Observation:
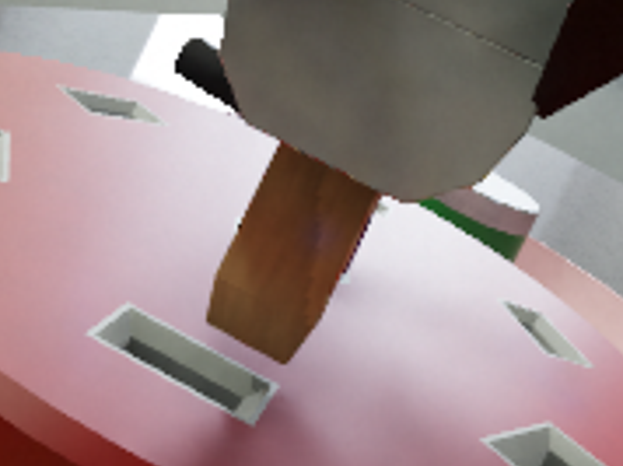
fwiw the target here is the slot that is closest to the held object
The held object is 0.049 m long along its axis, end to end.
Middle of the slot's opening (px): [186, 360]
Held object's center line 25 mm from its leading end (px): [381, 61]
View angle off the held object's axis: 73°
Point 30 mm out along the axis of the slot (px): [357, 7]
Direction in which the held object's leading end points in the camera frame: [-0.43, 0.90, -0.04]
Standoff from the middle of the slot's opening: 1.6 mm
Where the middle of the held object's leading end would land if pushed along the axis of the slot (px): [237, 360]
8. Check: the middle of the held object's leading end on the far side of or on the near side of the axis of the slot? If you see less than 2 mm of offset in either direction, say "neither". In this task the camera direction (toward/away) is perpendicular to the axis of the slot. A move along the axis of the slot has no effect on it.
Far side
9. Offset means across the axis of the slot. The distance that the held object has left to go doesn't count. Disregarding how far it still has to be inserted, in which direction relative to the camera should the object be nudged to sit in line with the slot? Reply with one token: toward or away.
toward
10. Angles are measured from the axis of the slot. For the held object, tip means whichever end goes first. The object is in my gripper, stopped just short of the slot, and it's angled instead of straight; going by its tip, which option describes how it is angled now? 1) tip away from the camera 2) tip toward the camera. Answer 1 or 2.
2
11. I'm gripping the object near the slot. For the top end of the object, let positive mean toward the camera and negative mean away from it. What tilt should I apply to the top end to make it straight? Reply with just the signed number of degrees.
6
